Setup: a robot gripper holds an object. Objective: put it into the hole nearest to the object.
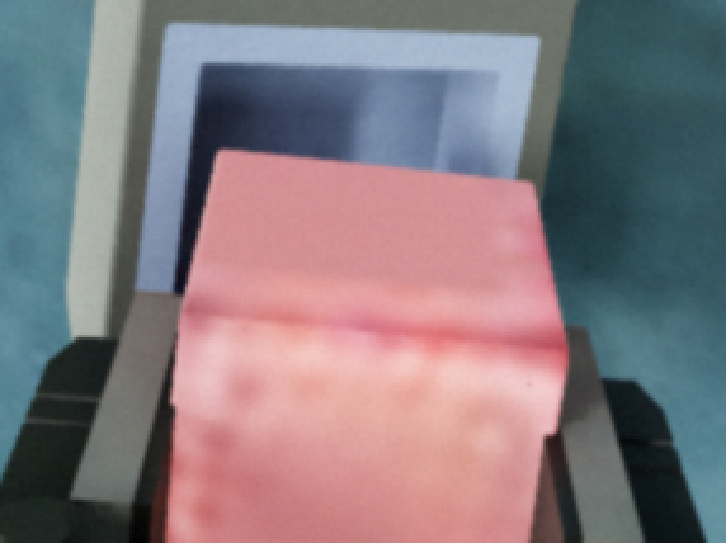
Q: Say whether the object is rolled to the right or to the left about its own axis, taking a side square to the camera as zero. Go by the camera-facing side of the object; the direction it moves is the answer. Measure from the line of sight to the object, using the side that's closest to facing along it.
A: Right
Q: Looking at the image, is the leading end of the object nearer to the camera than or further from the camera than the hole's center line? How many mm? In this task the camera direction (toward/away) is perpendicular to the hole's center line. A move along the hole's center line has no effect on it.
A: Further, 4.4 mm
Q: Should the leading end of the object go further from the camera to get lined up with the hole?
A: No
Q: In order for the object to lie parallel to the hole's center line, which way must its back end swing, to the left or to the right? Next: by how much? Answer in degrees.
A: Right, 13 degrees
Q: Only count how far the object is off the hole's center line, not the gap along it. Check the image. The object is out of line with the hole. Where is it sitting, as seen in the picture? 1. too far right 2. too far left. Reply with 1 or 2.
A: 2
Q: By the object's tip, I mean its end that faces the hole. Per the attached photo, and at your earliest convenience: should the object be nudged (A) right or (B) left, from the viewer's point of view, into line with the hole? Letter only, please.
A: A
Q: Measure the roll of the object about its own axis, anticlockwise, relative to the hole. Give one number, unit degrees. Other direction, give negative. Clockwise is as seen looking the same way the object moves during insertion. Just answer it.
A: 1
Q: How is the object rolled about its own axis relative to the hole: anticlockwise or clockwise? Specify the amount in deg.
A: Anticlockwise, 1 degree
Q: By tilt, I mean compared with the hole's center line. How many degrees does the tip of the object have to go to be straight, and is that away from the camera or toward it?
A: 7°, toward the camera
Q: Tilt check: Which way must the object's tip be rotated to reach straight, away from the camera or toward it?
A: The tip must be rotated 7° toward the camera.
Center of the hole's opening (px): (333, 214)
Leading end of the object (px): (357, 312)
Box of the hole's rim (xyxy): [164, 62, 500, 359]
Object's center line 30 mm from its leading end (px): (352, 485)
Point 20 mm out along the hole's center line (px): (375, 305)
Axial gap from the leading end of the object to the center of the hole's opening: 13.4 mm
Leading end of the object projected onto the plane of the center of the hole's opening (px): (330, 251)
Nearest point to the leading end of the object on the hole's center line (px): (360, 273)
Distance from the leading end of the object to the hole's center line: 4.9 mm
